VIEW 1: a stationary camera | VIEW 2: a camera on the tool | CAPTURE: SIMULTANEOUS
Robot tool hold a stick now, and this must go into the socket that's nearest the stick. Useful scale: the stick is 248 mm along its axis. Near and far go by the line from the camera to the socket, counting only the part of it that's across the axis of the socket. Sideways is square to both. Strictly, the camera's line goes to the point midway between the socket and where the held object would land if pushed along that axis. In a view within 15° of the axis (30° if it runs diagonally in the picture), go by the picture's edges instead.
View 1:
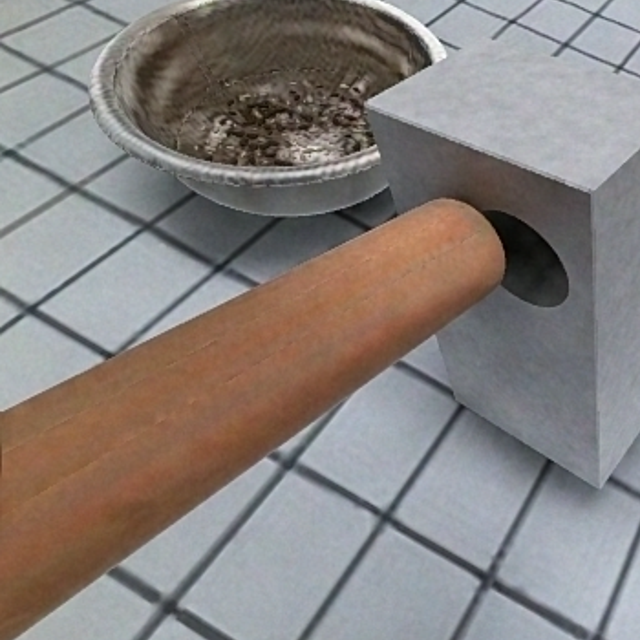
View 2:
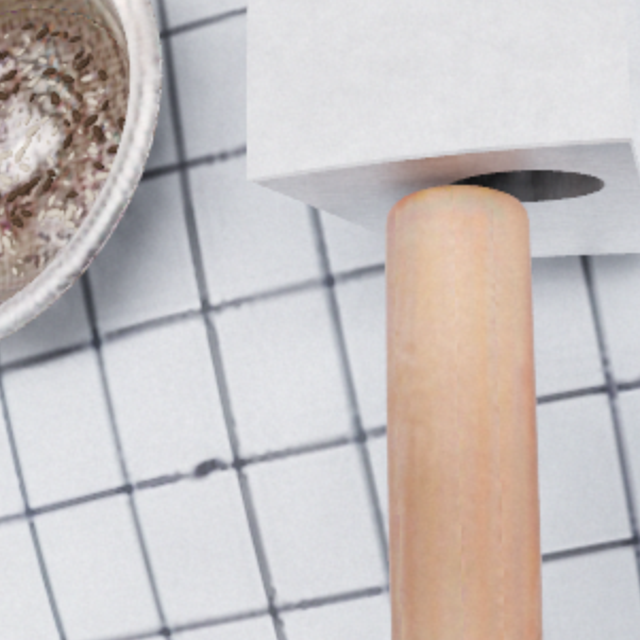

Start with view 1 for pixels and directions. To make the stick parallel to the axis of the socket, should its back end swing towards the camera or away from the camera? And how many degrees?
11° away
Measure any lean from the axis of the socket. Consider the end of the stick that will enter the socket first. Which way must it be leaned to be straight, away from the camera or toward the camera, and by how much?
Toward the camera, 11°
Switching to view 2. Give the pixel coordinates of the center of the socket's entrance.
(525, 187)
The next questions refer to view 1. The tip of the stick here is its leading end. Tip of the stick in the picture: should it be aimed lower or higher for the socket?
higher
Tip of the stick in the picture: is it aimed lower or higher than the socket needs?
lower
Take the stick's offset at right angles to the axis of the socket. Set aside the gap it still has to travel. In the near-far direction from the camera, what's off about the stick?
It's too far from the camera.
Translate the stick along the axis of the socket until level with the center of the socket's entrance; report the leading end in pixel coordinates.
(475, 236)
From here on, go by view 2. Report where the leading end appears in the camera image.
(456, 206)
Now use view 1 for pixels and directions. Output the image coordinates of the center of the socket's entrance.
(517, 260)
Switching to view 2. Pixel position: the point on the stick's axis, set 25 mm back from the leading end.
(458, 328)
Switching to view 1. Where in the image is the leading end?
(466, 243)
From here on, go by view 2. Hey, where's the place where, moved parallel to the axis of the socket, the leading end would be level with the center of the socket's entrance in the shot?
(455, 191)
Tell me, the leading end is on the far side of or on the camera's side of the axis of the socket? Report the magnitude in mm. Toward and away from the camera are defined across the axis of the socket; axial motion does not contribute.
1.2 mm to the far side
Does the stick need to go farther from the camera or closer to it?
Closer to the camera, by 1.2 mm.
